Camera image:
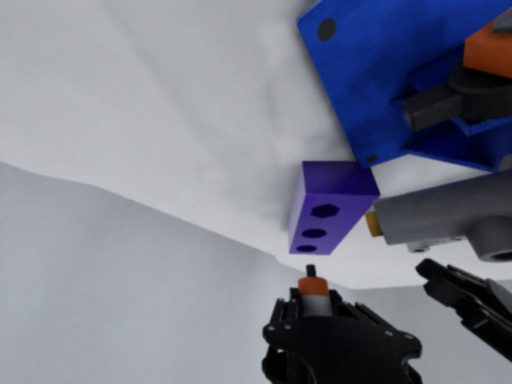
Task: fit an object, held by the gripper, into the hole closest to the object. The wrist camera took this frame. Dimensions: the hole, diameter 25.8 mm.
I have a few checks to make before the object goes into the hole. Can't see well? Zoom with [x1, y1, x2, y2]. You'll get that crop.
[250, 200, 370, 320]
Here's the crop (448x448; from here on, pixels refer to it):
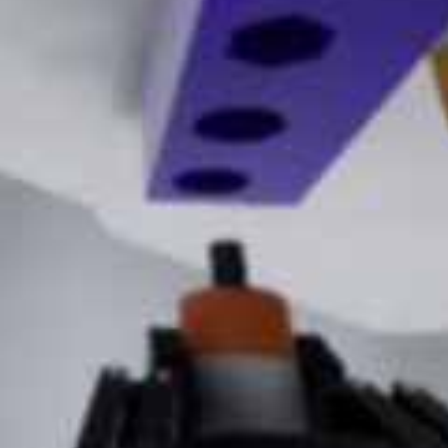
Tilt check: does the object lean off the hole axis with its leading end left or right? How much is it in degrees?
0 deg
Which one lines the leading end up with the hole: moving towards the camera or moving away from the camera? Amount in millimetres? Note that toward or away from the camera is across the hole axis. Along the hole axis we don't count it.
Unclear from this view: somewhere between 6.0 mm towards and 6.0 mm away. I'd look again from closer, or from another side.
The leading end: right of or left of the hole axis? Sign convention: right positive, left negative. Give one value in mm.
-6.9
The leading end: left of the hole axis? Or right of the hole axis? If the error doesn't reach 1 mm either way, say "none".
left
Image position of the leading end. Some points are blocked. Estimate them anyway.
(225, 243)
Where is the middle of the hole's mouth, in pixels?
(238, 126)
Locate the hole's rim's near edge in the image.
(237, 107)
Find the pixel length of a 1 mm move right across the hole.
3.6
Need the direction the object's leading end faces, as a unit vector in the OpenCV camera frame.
[0.05, -0.81, 0.58]
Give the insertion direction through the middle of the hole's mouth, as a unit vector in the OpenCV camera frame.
[0.06, -0.82, 0.57]
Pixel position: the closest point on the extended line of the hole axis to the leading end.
(252, 241)
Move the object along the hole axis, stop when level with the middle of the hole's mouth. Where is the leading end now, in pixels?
(213, 129)
